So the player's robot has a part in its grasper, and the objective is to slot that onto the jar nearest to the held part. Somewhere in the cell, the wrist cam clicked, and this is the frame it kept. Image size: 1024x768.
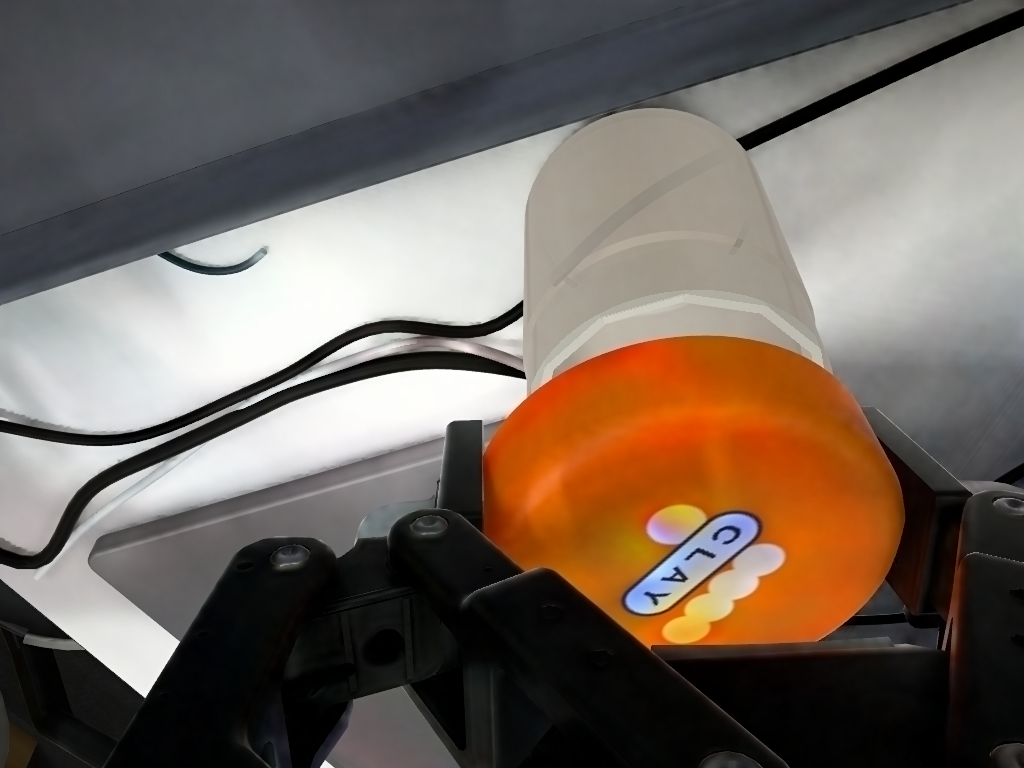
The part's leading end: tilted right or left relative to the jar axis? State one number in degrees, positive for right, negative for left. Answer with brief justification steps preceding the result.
Leading end at (670, 490)
10 mm back along its center line: (681, 533)
If it were straight, that would be at (677, 534)
The difference has a component of 3.9 px right
At about 5.8 px/mm, that's 3.9 / 5.8 = 0.7 mm
Its rear end leans asin(0.7 / 10) = 4° that way, so its leading end points left
So: -4

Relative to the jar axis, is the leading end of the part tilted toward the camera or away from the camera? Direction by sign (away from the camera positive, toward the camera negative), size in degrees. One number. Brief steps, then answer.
Leading end at (670, 490)
10 mm back along its center line: (681, 533)
If it were straight, that would be at (677, 534)
The difference has a component of 0.7 px toward the camera
At about 3.56 px/mm, that's 0.7 / 3.56 = 0.2 mm
Its rear end leans asin(0.2 / 10) = 1° that way, so its leading end points away from the camera
So: +1

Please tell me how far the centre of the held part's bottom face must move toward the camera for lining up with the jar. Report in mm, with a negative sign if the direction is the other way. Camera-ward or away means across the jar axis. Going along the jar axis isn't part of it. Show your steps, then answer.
Leading end at (670, 490), jar at (678, 414)
Gap along the axis ≈ 31.8 mm
Pushed straight on, it lands at (652, 376)
Its miss has a component of 41.2 px toward the camera
Scale that way ≈ 3.37 px/mm
Offset = 41.2 / 3.37 = 12.2 mm
So: -12.2
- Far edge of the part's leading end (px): (691, 603)
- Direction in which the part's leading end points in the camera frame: [-0.04, -0.64, 0.77]
